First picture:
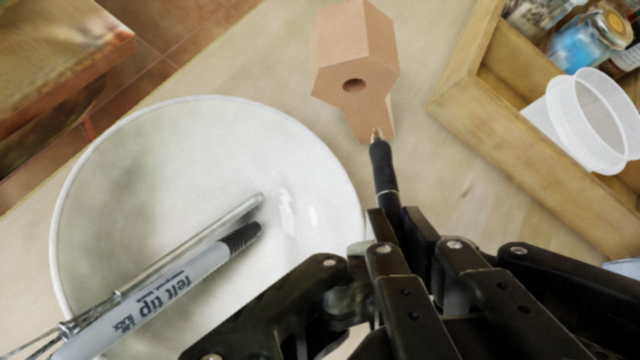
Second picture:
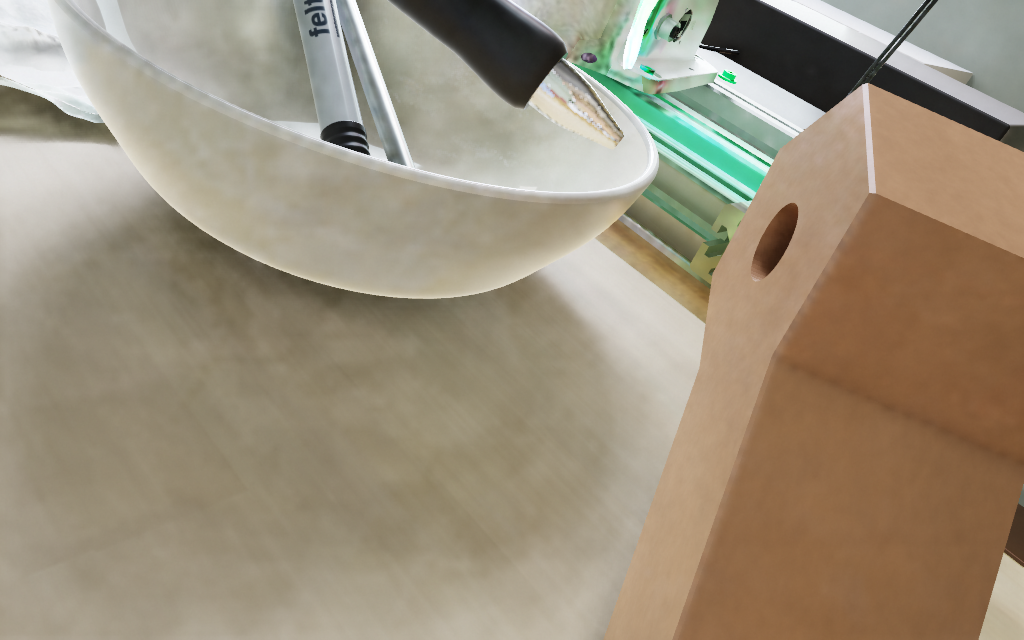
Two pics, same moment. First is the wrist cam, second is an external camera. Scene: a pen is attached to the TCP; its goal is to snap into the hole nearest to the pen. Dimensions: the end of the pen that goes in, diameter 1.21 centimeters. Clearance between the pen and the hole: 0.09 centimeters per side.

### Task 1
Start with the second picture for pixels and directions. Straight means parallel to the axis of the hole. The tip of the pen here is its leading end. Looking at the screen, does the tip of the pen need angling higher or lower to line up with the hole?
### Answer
Higher

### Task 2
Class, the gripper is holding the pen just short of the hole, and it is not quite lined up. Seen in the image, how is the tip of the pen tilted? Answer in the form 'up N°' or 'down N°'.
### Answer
down 16°

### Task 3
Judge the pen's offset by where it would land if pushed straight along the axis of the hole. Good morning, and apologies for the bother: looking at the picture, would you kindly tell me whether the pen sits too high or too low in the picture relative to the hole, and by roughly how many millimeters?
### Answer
Too high, by 5 mm

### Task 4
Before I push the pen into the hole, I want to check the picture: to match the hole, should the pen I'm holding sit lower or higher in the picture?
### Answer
lower

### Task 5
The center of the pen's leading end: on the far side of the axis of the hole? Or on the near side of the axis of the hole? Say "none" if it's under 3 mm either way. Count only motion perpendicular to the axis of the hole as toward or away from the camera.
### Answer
near side

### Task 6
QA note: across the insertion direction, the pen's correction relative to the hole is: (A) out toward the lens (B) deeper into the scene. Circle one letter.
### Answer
B

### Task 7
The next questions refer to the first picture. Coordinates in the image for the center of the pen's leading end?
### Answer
(375,128)

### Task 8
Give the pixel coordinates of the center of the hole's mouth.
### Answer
(354,85)

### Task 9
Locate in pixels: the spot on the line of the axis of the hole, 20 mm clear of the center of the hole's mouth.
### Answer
(356,115)

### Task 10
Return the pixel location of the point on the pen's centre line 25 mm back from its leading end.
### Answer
(381,162)

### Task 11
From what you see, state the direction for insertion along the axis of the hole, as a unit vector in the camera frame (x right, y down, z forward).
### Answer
[-0.04, -0.93, 0.37]

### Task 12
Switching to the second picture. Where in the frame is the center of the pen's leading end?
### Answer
(618,142)

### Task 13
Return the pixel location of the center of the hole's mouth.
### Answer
(773,242)

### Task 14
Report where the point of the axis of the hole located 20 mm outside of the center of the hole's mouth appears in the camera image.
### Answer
(662,194)

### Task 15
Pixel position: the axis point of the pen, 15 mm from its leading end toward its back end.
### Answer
(540,77)

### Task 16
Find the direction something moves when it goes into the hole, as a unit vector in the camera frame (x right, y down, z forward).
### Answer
[0.92, 0.39, 0.05]

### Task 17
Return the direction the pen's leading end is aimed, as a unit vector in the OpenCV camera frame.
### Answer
[0.78, 0.63, 0.08]

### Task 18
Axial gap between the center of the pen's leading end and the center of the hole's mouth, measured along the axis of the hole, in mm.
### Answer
31 mm

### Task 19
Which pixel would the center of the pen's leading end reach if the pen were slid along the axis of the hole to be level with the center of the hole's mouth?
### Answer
(805,223)

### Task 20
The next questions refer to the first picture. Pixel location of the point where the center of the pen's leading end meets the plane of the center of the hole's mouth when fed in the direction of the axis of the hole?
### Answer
(370,81)

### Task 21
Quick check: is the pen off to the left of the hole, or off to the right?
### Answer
It's off to the right.
